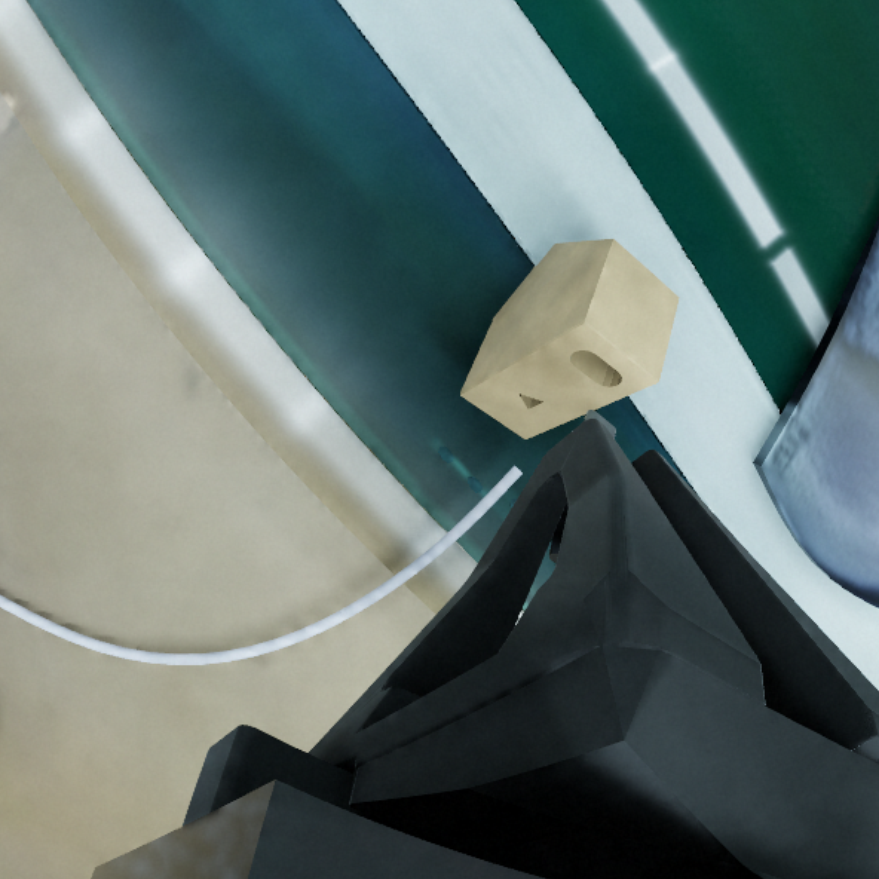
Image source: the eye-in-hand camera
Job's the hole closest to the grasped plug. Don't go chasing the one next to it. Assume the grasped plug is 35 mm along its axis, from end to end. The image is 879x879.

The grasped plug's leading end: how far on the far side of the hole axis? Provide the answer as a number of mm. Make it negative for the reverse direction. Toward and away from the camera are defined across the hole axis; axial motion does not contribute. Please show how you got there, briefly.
Leading end at (601, 421), hole at (596, 369)
Gap along the axis ≈ 10.1 mm
Pushed straight in, it lands at (612, 384)
Its miss has a component of 9.9 px further from the camera
Scale that way ≈ 2.68 px/mm
Offset = 9.9 / 2.68 = 3.7 mm
Answer: 3.7
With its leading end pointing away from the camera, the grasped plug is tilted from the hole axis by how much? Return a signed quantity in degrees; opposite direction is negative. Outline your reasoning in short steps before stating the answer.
If it were straight, the grasped plug would be seen about 57° from end-on
It's seen about 51° from end-on
Its back end leans 57 - 51 = 6° nearer to the camera, so its leading end points further from the camera
Answer: 6
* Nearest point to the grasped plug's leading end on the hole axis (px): (584, 406)
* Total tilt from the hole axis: 7°
